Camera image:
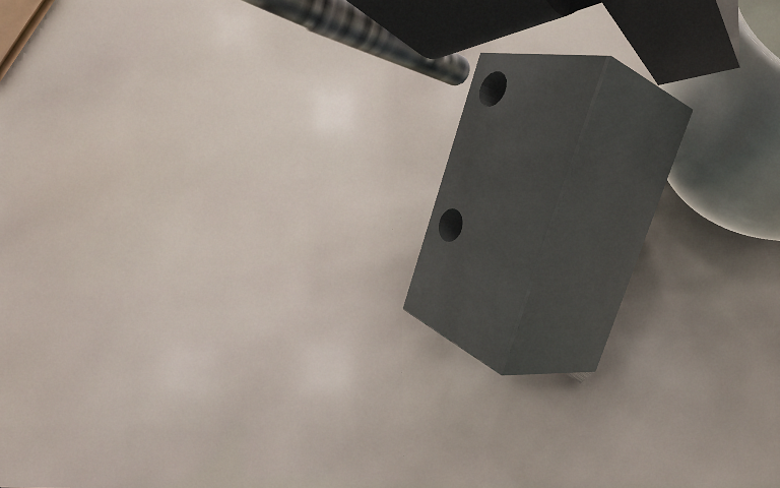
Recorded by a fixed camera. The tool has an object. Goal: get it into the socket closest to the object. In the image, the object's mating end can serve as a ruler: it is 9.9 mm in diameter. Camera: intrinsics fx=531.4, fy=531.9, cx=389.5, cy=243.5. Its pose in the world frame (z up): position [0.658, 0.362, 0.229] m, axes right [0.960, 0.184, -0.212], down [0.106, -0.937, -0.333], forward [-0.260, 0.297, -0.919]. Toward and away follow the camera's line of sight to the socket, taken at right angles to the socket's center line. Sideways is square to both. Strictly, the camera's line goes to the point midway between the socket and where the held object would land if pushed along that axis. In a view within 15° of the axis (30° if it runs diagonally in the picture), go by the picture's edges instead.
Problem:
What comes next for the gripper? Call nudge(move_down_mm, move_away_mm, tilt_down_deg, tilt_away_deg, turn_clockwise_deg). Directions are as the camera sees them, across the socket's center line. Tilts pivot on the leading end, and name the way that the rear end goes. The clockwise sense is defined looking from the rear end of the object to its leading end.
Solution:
nudge(0.5, -2.6, -1, -2, 0)
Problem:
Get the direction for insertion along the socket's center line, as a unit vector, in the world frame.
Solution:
[0.60, 0.21, -0.77]
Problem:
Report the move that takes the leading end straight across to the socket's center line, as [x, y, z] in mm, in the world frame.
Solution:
[1.7, -1.9, 0.8]
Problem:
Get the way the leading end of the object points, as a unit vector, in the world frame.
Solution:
[0.63, 0.20, -0.75]
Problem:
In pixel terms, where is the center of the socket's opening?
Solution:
(492, 89)
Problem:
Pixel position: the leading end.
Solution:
(461, 72)
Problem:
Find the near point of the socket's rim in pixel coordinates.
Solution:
(504, 94)
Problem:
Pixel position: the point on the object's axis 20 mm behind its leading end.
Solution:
(407, 48)
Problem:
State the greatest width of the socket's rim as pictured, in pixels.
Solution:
38
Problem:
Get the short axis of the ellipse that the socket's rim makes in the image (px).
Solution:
24
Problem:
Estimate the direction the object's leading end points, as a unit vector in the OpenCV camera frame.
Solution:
[0.80, 0.13, 0.58]
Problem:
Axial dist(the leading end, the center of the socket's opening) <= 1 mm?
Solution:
No
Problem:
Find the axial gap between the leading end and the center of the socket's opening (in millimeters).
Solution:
11
